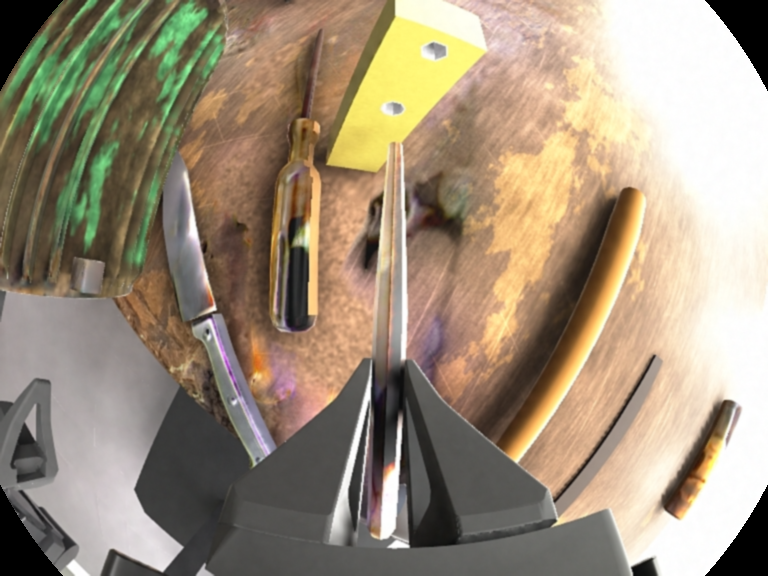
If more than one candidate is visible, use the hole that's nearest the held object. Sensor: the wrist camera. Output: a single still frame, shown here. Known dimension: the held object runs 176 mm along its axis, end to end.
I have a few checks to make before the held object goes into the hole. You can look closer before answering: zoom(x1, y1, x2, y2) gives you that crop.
zoom(320, 80, 460, 220)
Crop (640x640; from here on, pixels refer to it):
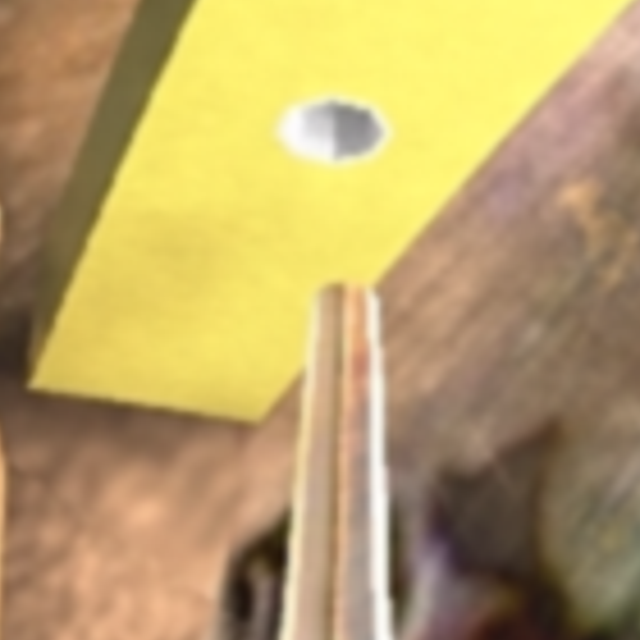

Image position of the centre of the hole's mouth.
(333, 131)

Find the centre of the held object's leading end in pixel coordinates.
(345, 297)

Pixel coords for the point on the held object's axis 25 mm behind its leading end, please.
(338, 543)

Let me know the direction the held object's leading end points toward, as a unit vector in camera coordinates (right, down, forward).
[0.04, -1.00, 0.05]

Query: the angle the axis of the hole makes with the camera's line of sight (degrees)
52°

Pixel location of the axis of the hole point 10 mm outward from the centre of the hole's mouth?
(331, 212)

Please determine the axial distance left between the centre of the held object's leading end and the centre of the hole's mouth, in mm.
18.2 mm

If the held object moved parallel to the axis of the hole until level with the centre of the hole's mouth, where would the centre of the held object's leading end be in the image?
(348, 146)

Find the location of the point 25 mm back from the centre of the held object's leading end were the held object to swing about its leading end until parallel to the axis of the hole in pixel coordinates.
(339, 542)

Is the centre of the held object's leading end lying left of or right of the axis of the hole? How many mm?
Right, 1.5 mm

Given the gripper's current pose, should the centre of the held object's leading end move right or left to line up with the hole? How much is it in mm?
Left, 1.5 mm

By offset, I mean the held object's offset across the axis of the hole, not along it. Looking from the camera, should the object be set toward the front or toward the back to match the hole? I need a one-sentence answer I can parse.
It should be set toward the front.

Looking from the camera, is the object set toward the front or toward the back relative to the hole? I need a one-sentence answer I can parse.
It is set toward the back.
